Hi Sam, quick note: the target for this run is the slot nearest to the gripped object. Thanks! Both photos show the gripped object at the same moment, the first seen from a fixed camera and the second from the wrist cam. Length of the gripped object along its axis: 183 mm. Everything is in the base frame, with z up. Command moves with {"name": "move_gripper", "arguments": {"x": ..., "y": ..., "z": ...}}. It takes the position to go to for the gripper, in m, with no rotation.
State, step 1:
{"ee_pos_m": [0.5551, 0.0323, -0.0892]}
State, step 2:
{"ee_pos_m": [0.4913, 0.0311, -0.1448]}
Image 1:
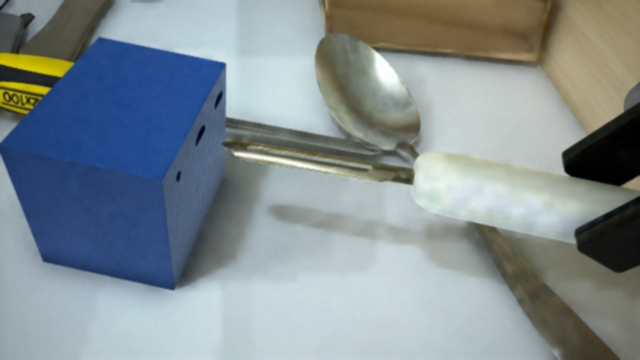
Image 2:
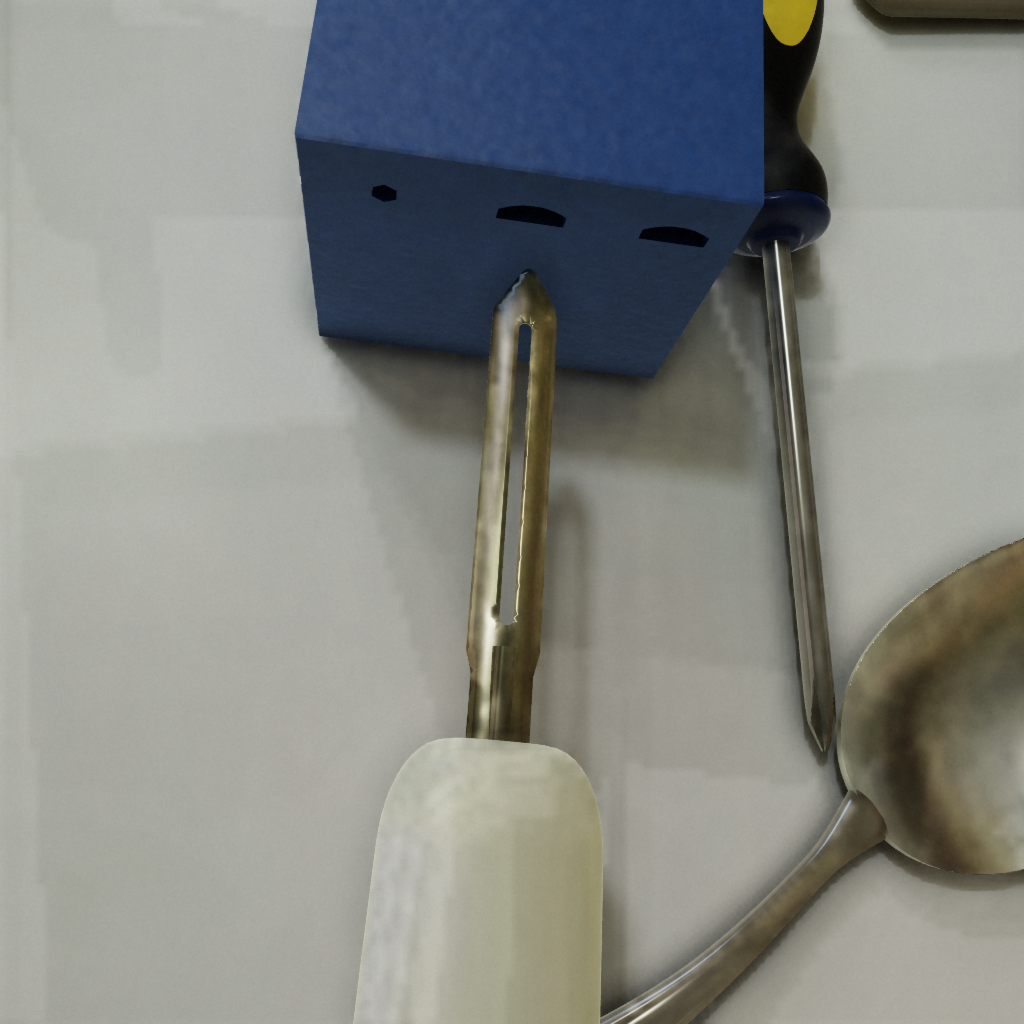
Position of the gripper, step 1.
[0.5551, 0.0323, -0.0892]

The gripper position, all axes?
[0.4913, 0.0311, -0.1448]
